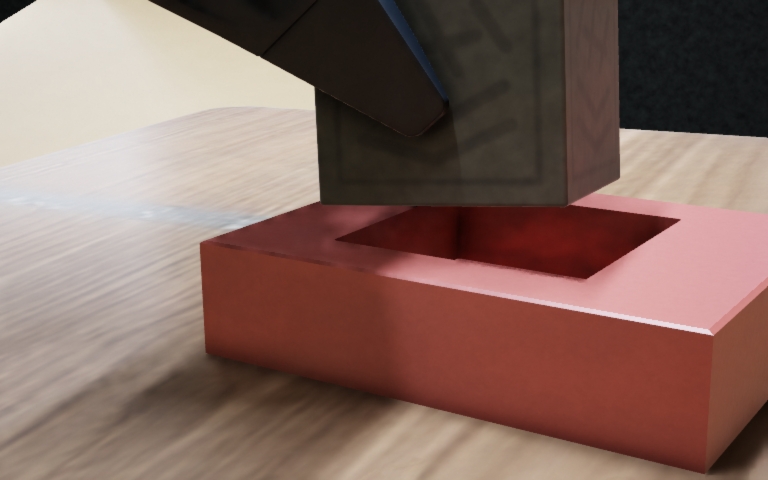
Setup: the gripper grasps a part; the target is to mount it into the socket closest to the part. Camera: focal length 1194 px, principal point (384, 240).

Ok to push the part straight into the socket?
No. Swing the part's top 2 deg right and 7 deg toward the camera, pivoting on its leading end. Turn it 10 deg clockwise, as seen from its top. Move the part 8.1 mm right. Then guide it straight in.

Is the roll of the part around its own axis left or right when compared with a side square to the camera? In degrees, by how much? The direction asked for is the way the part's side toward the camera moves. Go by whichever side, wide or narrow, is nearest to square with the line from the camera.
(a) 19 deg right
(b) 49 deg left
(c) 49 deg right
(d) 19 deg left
d

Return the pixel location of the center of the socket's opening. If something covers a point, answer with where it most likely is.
(511, 229)

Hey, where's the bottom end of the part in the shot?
(476, 192)

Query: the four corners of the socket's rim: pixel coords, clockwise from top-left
(332, 239), (458, 190), (682, 219), (583, 281)

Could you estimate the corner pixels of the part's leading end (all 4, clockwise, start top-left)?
(318, 205), (406, 179), (620, 179), (567, 207)

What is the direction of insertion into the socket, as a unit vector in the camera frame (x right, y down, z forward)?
[0.01, 0.96, 0.27]

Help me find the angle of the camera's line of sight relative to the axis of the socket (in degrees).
75 deg

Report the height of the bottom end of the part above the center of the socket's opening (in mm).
8.4 mm

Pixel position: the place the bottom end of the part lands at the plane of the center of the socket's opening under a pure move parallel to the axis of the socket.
(476, 227)

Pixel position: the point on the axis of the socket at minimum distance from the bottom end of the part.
(512, 194)

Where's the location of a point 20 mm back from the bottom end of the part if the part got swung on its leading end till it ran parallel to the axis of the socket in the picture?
(477, 105)
